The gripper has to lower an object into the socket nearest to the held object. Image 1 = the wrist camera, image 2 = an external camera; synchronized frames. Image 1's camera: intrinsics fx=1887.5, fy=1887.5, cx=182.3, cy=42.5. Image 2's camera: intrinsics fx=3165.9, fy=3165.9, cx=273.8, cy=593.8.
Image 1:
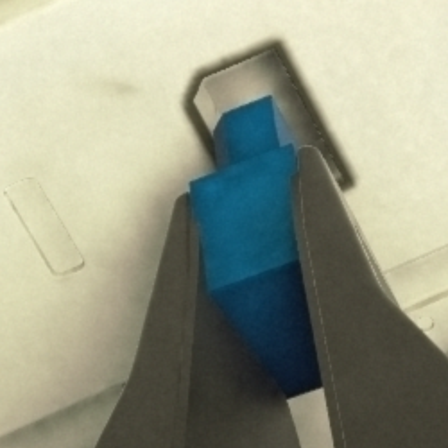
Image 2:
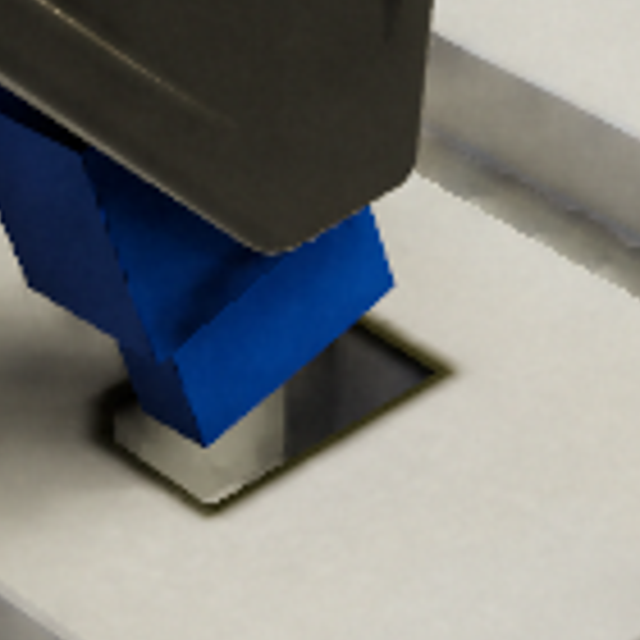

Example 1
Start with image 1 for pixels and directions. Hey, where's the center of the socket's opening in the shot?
(265, 135)

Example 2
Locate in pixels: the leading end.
(265, 152)

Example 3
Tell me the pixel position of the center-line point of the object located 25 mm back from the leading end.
(294, 322)

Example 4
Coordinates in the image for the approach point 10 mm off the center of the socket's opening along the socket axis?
(273, 179)

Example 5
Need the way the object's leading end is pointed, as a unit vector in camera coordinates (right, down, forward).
[-0.09, -0.67, 0.74]

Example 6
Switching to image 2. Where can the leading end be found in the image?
(259, 343)

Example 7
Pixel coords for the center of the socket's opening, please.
(262, 394)

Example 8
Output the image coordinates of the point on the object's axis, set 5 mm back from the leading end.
(239, 284)

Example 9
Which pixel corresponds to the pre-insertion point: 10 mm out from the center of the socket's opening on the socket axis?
(264, 260)

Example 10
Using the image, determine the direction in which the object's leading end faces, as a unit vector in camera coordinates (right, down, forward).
[0.23, 0.66, 0.71]

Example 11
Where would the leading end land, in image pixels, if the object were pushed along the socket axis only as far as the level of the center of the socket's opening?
(258, 392)

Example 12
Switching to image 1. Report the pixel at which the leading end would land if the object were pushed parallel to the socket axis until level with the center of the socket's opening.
(262, 136)

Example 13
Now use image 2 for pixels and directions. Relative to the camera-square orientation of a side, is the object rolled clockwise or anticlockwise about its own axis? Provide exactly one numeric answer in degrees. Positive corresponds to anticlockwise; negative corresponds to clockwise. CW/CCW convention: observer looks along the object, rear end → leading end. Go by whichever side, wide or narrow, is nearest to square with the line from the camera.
31.8

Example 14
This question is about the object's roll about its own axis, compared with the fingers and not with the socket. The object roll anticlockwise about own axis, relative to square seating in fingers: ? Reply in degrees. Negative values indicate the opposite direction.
-1.6

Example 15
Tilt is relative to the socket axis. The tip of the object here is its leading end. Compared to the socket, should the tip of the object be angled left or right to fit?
Left.

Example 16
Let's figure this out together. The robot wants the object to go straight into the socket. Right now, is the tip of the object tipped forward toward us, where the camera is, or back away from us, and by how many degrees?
Back away from us, 7.5 degrees.

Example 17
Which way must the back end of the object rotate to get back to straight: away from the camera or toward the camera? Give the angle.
Away from the camera, 7.5°
